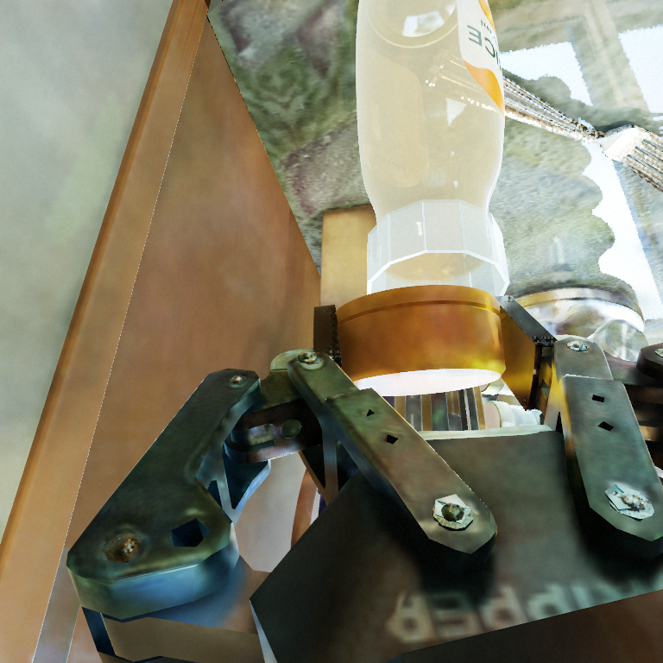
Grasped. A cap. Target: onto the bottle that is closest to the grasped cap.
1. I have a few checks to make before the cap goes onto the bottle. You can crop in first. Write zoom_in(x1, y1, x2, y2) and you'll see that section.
zoom_in(240, 150, 610, 520)
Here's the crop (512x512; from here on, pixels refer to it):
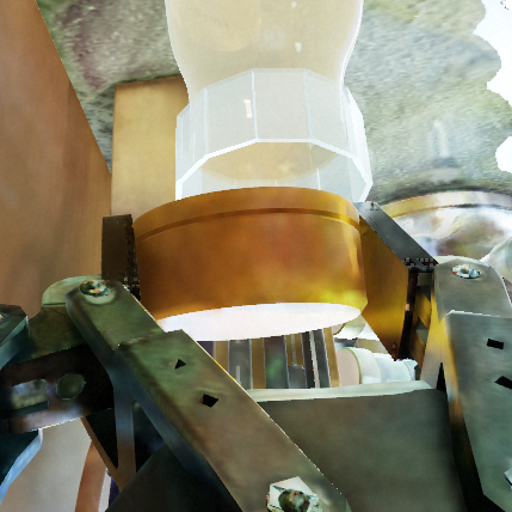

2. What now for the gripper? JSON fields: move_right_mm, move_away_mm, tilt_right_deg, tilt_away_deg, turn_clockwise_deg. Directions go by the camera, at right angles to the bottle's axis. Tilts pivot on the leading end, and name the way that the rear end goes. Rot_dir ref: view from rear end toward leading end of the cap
{"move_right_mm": 7.8, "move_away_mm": 3.8, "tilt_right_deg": -2, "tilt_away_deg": -13, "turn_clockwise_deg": 0}

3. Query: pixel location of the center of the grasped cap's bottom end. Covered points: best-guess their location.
(239, 225)

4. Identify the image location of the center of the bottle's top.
(270, 197)

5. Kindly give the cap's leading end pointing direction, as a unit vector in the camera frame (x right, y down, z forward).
[-0.05, -0.96, 0.28]

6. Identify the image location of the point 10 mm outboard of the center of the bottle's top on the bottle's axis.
(272, 232)

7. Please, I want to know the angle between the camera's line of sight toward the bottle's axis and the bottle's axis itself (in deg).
57 degrees

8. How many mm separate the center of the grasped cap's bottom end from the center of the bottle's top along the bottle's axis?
9.7 mm

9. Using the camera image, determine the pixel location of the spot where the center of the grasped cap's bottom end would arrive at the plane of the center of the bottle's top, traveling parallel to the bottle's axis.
(237, 191)

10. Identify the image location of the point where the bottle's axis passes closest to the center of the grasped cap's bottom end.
(272, 231)
